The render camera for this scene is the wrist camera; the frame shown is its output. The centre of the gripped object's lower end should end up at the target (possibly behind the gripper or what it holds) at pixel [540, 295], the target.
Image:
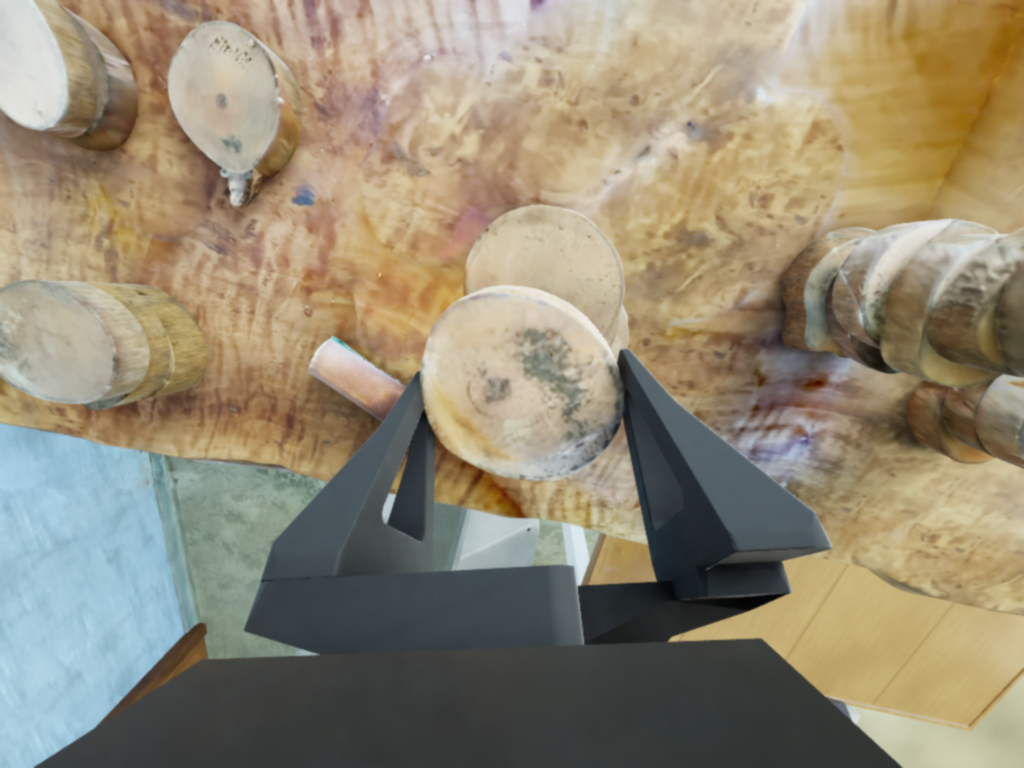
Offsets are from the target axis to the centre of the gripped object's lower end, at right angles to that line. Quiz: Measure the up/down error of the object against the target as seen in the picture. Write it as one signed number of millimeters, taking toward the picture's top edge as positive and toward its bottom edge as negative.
-31.5 mm

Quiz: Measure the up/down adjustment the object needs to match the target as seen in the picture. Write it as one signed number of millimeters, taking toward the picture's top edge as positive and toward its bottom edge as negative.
+31.5 mm

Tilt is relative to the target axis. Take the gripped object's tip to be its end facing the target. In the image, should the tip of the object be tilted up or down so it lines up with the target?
down

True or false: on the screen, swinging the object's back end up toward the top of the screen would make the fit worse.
False

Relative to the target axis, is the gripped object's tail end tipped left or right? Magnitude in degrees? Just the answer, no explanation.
Right, 0.9°

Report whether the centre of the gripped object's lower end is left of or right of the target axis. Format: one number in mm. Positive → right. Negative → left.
-5.8

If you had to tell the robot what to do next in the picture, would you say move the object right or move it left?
I'd say move it right.

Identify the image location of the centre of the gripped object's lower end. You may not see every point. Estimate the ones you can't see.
[526, 374]

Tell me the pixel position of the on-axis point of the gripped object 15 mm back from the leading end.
[526, 386]

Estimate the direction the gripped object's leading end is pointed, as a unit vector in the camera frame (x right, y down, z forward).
[0.03, -0.35, 0.94]

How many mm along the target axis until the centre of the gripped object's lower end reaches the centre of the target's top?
Hard to tell when looking along the axis: roughly 13 to 30 mm. A look from the side would help.

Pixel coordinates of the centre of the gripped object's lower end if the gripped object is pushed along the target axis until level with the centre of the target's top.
[526, 363]
